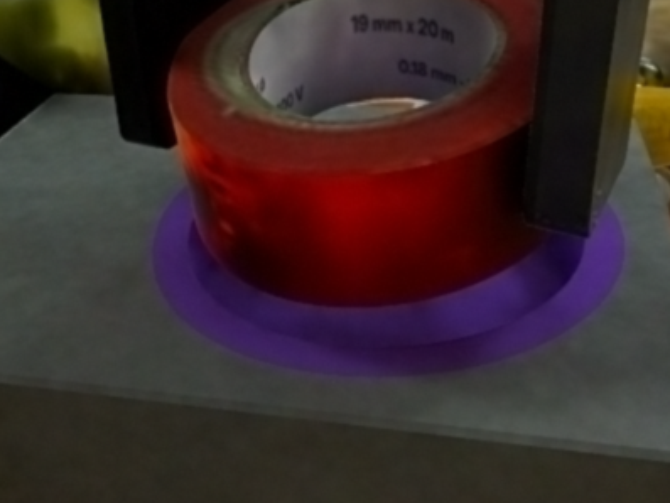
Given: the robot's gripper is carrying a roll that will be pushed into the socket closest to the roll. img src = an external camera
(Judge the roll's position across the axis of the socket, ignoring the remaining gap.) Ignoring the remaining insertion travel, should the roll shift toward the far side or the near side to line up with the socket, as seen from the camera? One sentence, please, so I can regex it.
It should shift toward the far side.

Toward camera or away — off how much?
4.2 mm toward the camera.

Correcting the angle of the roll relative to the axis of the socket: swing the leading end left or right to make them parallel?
left

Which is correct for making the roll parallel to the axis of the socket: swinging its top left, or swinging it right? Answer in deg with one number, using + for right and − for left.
4.9

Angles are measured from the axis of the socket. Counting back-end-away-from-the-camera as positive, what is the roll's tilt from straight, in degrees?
-10.6 degrees

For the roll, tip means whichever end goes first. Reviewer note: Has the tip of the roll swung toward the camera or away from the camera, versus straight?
The tip has swung 10.6° away from the camera.
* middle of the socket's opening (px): (378, 220)
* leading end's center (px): (378, 165)
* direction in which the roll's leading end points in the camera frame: [0.14, 0.83, 0.54]
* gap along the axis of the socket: 10.7 mm
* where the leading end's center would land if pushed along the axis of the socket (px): (378, 236)
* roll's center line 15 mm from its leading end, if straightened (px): (378, 56)
